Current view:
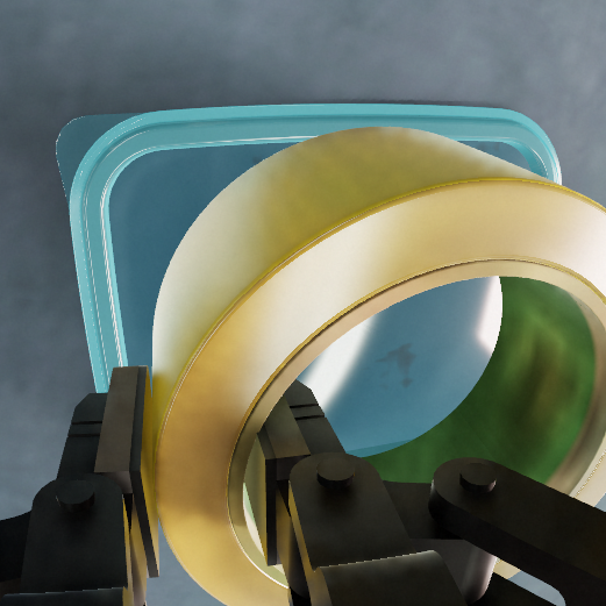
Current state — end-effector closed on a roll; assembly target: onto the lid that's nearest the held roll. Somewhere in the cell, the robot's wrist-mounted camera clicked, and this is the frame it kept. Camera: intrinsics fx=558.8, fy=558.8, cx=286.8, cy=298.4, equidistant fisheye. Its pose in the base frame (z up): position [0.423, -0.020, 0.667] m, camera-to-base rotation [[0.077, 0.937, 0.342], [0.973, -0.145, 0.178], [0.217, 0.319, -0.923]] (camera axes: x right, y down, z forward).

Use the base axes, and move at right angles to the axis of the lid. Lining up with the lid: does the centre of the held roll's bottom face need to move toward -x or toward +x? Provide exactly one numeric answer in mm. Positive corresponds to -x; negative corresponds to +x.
-1
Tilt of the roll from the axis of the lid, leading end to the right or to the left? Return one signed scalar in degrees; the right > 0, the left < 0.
1
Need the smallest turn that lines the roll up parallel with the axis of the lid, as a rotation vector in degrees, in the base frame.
[-1, -7, 0]
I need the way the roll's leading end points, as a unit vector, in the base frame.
[-0.11, 0.02, -0.99]
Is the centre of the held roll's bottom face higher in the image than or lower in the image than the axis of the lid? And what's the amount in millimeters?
0 mm
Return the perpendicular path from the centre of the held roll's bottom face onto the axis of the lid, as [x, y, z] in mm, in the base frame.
[0.5, 1.3, 0.0]
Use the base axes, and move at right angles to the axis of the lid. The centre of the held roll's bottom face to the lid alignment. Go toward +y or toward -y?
+y
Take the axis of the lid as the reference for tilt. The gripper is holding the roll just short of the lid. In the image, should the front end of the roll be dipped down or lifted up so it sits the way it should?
down
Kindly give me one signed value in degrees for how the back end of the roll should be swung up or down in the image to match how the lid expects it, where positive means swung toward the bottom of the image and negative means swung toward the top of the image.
-7°
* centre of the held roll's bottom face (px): (369, 342)
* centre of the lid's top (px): (352, 319)
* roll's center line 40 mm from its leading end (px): (434, 443)
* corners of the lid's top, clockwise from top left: (71, 132), (564, 122), (527, 439), (131, 510)
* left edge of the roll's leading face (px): (151, 360)
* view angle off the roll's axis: 36°
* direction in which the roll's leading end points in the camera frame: [-0.20, -0.43, 0.88]
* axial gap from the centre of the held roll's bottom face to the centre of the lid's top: 17 mm
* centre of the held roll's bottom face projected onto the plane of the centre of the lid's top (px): (347, 318)
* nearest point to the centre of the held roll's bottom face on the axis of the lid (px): (373, 343)
